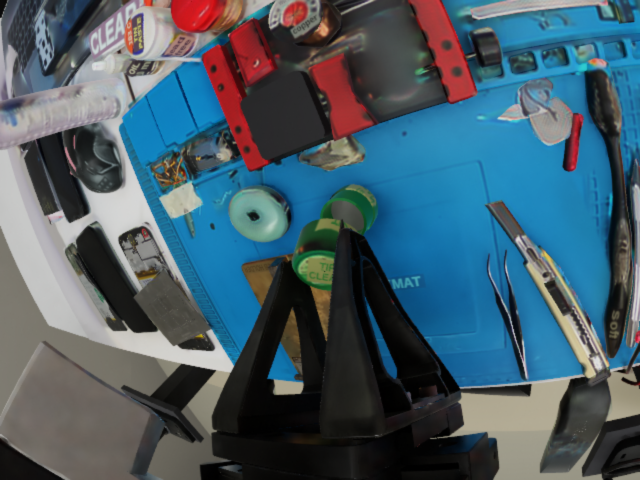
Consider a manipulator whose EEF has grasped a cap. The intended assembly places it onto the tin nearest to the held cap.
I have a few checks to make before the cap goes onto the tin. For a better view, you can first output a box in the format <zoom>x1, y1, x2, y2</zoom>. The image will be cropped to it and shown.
<zoom>280, 180, 400, 300</zoom>
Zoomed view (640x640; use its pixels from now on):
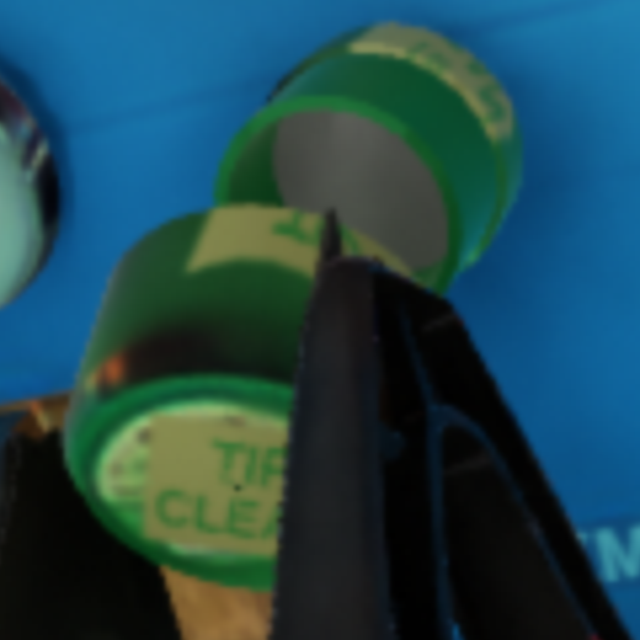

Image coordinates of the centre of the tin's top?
(335, 220)

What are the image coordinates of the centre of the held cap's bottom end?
(272, 338)

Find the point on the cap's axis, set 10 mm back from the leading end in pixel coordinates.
(253, 423)

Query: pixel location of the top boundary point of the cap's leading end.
(266, 205)

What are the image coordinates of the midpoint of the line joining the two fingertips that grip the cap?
(208, 377)

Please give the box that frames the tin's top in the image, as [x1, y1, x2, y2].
[213, 94, 462, 339]

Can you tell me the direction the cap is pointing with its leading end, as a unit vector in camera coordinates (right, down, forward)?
[0.18, -0.69, 0.70]

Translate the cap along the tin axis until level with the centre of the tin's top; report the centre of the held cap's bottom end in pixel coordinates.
(369, 219)

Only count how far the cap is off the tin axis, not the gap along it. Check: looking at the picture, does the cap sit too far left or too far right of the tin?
Too far right

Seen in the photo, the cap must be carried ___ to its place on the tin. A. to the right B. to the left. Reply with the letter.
B

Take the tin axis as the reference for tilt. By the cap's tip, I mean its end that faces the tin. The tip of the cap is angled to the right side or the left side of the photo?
It is angled to the left side.

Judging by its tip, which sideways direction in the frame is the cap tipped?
Left

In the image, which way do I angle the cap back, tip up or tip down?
Tip down

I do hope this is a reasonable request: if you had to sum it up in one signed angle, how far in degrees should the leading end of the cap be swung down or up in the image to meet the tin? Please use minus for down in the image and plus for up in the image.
-16°

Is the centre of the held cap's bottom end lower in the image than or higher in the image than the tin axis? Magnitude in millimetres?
0.7 mm higher

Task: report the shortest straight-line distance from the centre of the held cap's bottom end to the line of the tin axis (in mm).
3.6
